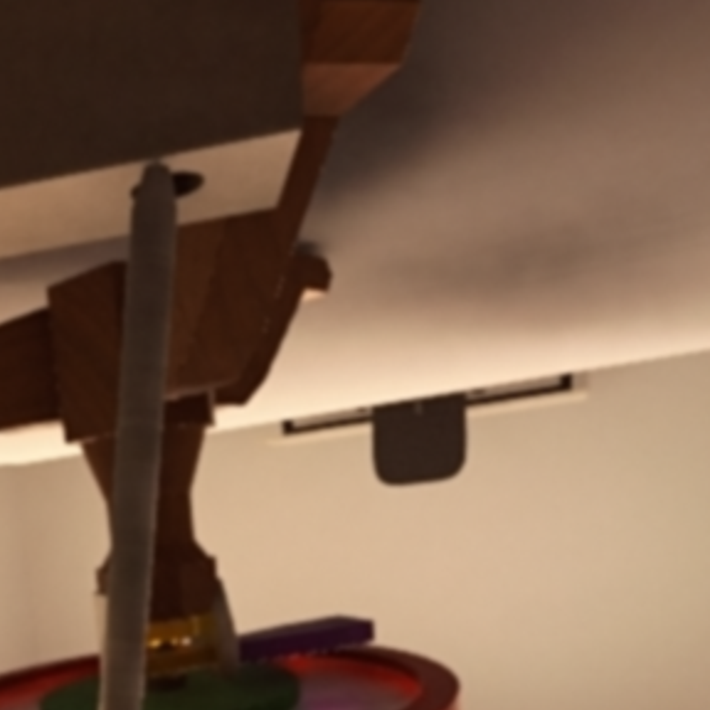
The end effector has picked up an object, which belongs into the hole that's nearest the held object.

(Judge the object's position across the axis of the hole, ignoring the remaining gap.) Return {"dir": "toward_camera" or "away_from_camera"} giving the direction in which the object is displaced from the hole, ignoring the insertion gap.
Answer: {"dir": "toward_camera"}
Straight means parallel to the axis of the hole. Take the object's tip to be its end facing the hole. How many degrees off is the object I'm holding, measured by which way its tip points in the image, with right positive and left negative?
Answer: 10°
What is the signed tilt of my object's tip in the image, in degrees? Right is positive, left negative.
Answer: 10°
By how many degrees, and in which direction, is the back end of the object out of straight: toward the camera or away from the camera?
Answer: 3°, toward the camera
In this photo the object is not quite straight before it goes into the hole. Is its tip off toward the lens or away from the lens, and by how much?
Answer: Away from the lens, 3°
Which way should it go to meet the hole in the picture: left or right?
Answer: Right
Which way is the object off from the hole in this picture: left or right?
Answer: left
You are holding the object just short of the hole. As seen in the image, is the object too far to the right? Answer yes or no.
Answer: No
